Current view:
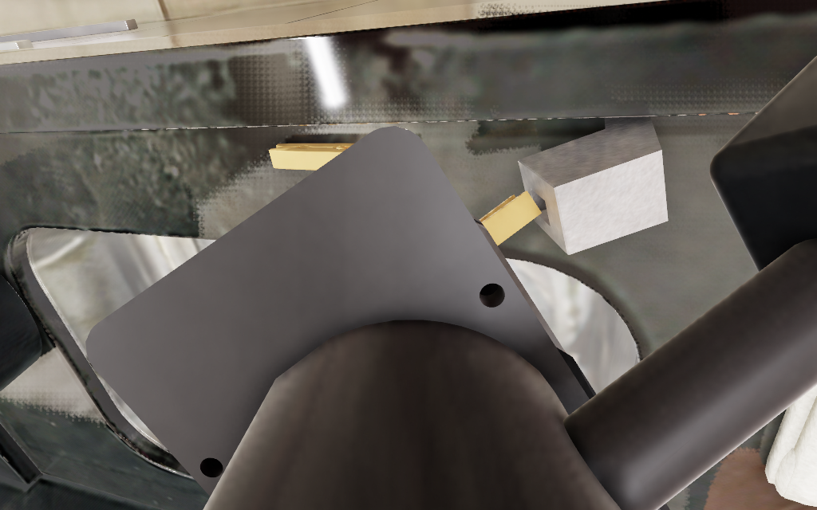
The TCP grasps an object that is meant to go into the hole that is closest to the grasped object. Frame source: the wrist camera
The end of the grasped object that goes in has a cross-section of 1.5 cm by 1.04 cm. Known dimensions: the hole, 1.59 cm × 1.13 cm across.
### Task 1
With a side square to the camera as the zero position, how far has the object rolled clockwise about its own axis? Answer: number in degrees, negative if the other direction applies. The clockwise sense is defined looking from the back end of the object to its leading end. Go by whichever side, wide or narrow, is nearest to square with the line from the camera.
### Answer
10
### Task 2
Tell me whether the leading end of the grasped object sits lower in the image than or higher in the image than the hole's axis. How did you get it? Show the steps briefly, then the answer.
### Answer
Leading end at (526, 203), hole at (540, 207)
Gap along the axis ≈ 4.7 mm
Pushed straight in, it lands at (537, 199)
Its miss has a component of 7.6 px up in the image
Scale that way ≈ 2.5 px/mm
Offset = 7.6 / 2.5 = 3.0 mm
Answer: higher
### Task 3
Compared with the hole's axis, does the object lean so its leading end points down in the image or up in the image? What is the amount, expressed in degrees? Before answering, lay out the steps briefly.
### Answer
Leading end at (526, 203)
10 mm back along its center line: (507, 218)
If it were straight, that would be at (502, 212)
The difference has a component of 7.2 px down in the image
At about 2.5 px/mm, that's 7.2 / 2.5 = 2.9 mm
Its back end leans asin(2.9 / 10) = 17° that way, so its leading end points up in the image
Answer: 17° up
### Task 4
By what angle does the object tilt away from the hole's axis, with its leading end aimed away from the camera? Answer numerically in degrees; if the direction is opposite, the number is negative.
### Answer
10
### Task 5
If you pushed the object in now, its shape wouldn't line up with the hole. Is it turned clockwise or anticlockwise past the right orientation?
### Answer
It's turned anticlockwise past it.
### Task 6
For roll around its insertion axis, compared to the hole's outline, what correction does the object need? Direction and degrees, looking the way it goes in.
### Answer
Clockwise 20°
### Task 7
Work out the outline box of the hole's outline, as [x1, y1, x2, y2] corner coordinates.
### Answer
[530, 188, 550, 226]
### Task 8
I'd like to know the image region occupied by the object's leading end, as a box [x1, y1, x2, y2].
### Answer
[511, 190, 541, 215]
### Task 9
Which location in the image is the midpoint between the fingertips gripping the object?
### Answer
(411, 289)
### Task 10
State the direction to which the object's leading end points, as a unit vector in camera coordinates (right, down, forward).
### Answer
[0.80, -0.59, 0.13]
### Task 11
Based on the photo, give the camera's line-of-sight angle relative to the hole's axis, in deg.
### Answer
76
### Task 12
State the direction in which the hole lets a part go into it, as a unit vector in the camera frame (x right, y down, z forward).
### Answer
[0.94, -0.33, -0.04]
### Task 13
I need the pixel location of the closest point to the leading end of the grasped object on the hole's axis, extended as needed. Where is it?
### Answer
(529, 210)
